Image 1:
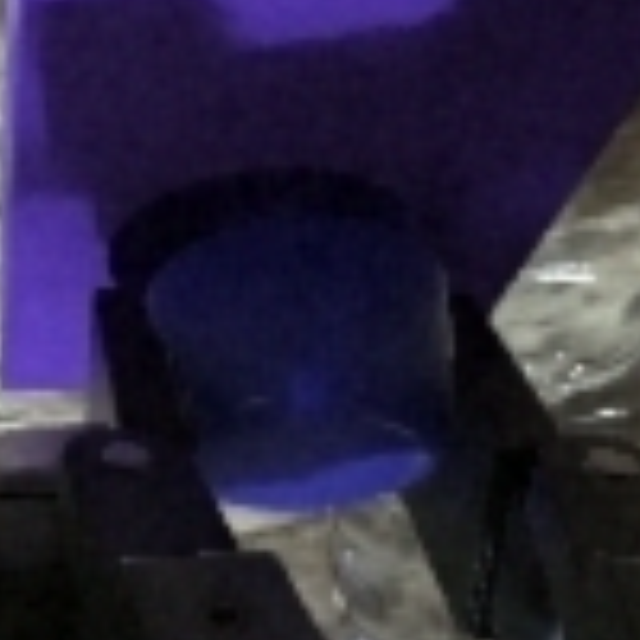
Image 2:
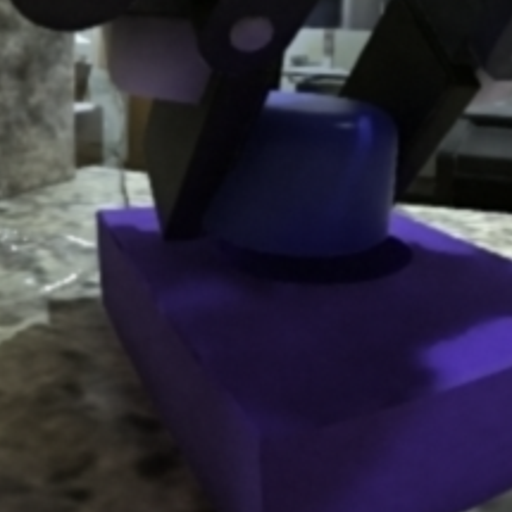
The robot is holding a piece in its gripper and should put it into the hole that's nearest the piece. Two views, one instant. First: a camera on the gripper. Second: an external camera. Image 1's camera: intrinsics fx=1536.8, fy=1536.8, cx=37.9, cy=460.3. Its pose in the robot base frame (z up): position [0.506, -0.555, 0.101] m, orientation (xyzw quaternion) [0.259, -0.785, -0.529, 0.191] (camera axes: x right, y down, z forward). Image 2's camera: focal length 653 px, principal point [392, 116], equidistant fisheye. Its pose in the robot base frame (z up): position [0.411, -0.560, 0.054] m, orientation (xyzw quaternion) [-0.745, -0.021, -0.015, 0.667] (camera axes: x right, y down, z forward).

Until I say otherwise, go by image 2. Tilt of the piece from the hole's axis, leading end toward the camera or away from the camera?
Away

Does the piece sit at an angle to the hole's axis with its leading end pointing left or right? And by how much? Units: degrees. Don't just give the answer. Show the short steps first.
Leading end at [293, 222]
20 mm back along its center line: [303, 101]
If it were straight, that would be at [297, 100]
The difference has a component of 6.8 px right
At about 6.32 px/mm, that's 6.8 / 6.32 = 1.1 mm
Its tail end leans asin(1.1 / 20) = 3° that way, so its leading end points left
=> 3° left

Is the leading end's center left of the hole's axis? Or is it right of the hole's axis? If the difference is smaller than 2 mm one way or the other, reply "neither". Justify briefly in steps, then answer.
Leading end at [293, 222], hole at [314, 248]
Gap along the axis ≈ 4.6 mm
Pushed straight in, it lands at [293, 249]
Its miss has a component of 20.8 px left
Scale that way ≈ 6.03 px/mm
Offset = 20.8 / 6.03 = 3.4 mm
=> Left
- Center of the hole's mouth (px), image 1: [260, 251]
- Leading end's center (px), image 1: [293, 294]
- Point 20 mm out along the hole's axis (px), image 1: [275, 424]
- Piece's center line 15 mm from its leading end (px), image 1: [302, 421]
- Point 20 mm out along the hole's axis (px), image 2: [317, 129]
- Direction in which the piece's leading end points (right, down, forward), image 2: [-0.11, 0.98, 0.14]
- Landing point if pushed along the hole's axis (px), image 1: [289, 256]

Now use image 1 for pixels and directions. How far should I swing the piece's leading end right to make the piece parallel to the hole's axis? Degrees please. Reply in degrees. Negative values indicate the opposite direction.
-1

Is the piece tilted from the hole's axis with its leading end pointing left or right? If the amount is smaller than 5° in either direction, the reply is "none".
none

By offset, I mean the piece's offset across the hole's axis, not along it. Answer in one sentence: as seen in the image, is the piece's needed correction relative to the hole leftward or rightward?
Its needed correction is leftward.
